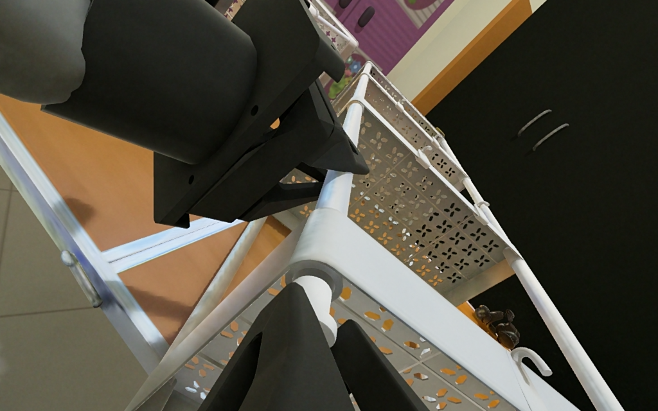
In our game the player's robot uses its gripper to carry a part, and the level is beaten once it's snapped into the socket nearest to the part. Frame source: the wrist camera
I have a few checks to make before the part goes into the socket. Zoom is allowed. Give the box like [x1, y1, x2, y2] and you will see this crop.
[260, 230, 360, 330]
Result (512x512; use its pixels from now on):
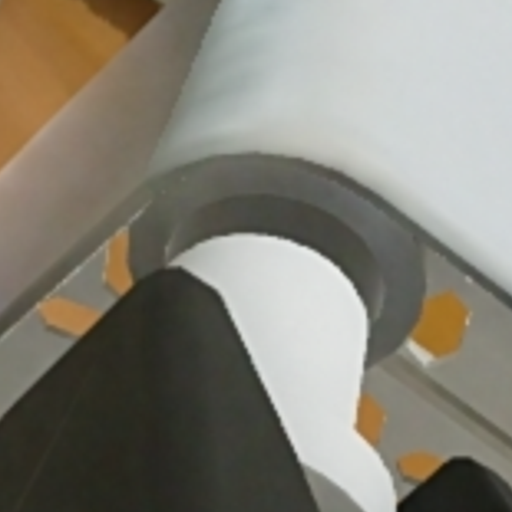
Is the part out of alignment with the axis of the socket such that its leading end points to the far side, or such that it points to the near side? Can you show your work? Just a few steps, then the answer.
If it were straight, the part would be seen about 47° from end-on
It's seen about 51° from end-on
Its tail end leans 51 - 47 = 4° to the far side, so its leading end points to the near side
Answer: near side
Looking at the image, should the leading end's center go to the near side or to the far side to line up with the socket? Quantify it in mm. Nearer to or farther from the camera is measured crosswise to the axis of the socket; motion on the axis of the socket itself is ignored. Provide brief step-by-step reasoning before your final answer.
Leading end at (262,302), socket at (273,279)
Gap along the axis ≈ 2.6 mm
Pushed straight in, it lands at (270,272)
Its miss has a component of 6.6 px to the near side
Scale that way ≈ 11.66 px/mm
Offset = 6.6 / 11.66 = 0.6 mm
Answer: far side, 0.6 mm
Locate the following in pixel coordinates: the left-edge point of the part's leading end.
(157,277)
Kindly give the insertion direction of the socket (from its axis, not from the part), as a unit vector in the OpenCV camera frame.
[0.14, -0.49, 0.86]
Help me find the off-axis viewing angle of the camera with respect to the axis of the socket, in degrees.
46°
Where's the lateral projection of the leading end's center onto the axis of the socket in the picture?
(265,310)
